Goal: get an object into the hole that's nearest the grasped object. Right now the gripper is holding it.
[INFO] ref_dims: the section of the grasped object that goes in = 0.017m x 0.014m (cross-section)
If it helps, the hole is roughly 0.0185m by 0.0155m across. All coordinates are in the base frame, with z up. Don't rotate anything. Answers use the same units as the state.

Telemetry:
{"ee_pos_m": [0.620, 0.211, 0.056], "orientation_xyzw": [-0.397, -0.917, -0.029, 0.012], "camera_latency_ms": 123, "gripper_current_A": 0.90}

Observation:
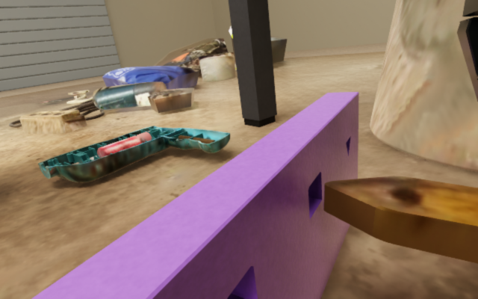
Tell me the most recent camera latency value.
123 ms
